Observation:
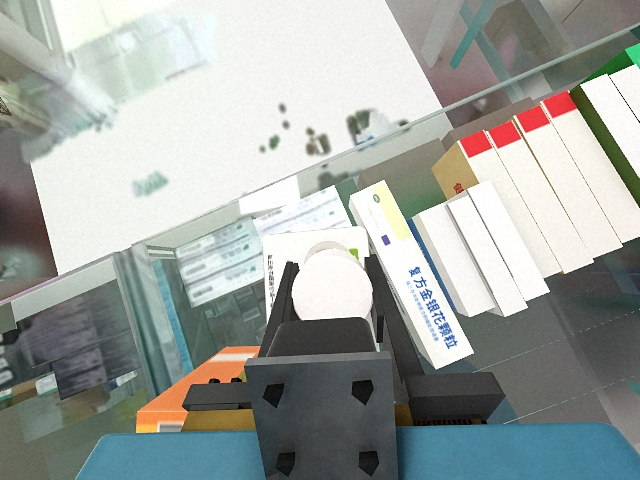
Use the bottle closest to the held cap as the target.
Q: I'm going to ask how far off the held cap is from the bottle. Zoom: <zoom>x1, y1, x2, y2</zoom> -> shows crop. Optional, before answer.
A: <zoom>280, 220, 410, 350</zoom>
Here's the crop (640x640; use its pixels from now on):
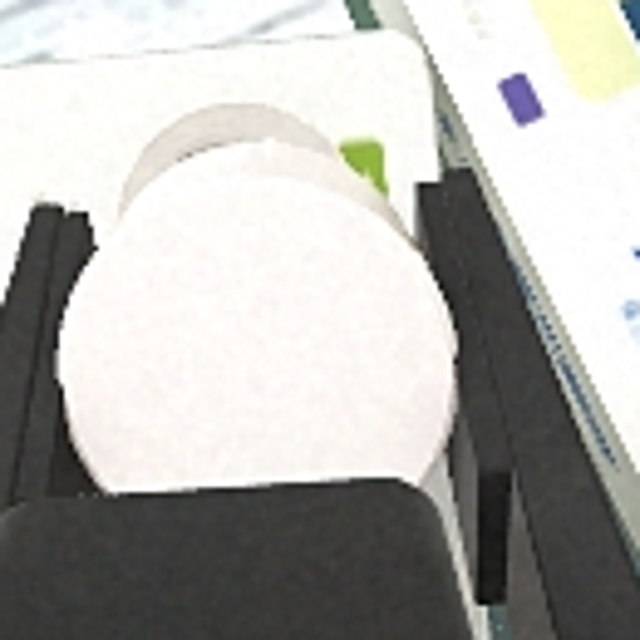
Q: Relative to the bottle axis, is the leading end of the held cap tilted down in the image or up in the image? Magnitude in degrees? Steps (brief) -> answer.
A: Leading end at [261, 304]
20 mm back along its center line: [257, 356]
If it were straight, that would be at [255, 319]
The difference has a component of 37.6 px down in the image
At about 9.65 px/mm, that's 37.6 / 9.65 = 3.9 mm
Its tail end leans asin(3.9 / 20) = 11° that way, so its leading end points up in the image
Answer: 11° up
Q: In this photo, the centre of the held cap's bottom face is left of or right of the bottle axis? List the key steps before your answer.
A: Leading end at [261, 304], bottle at [230, 223]
Gap along the axis ≈ 20.7 mm
Pushed straight on, it lands at [264, 293]
Its miss has a component of 34.0 px right
Scale that way ≈ 7.06 px/mm
Offset = 34.0 / 7.06 = 4.8 mm
Answer: right
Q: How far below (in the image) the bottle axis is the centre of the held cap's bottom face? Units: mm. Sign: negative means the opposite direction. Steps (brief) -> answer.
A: Leading end at [261, 304], bottle at [230, 223]
Gap along the axis ≈ 20.7 mm
Pushed straight on, it lands at [264, 293]
Its miss has a component of 70.0 px down in the image
Scale that way ≈ 7.12 px/mm
Offset = 70.0 / 7.12 = 9.8 mm
Answer: 9.8
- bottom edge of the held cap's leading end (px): [262, 463]
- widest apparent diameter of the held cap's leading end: 329 px
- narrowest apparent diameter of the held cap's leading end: 318 px
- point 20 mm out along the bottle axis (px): [222, 224]
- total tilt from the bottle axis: 11°
